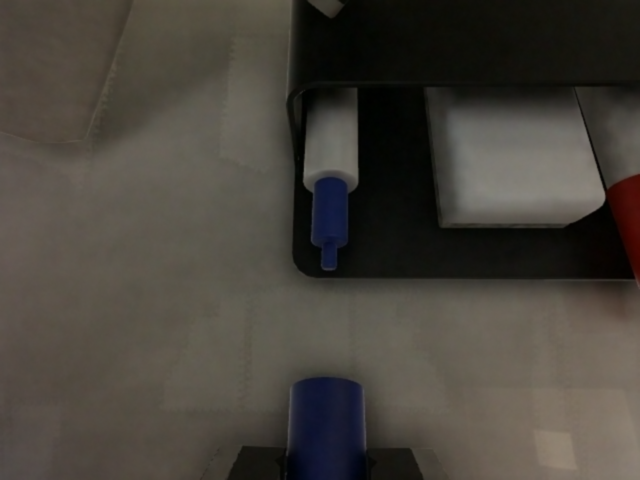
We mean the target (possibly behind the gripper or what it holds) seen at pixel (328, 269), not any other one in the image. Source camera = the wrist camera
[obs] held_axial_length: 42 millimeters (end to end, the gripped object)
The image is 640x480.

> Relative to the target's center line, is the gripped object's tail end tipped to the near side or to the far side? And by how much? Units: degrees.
21.6° to the near side
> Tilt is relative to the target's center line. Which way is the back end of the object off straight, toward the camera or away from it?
Toward the camera, by 21.6°.
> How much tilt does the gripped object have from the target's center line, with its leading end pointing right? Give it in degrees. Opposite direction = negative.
0.0
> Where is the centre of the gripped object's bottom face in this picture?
(327, 390)
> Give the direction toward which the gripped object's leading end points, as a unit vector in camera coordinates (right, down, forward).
[0.02, -0.75, 0.66]
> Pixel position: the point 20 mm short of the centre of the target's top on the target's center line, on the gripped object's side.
(328, 340)
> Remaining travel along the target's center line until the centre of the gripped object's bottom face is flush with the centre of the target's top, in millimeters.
32 mm
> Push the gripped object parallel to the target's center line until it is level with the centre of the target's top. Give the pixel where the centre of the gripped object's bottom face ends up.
(327, 269)
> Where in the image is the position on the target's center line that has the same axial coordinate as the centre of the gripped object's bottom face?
(328, 390)
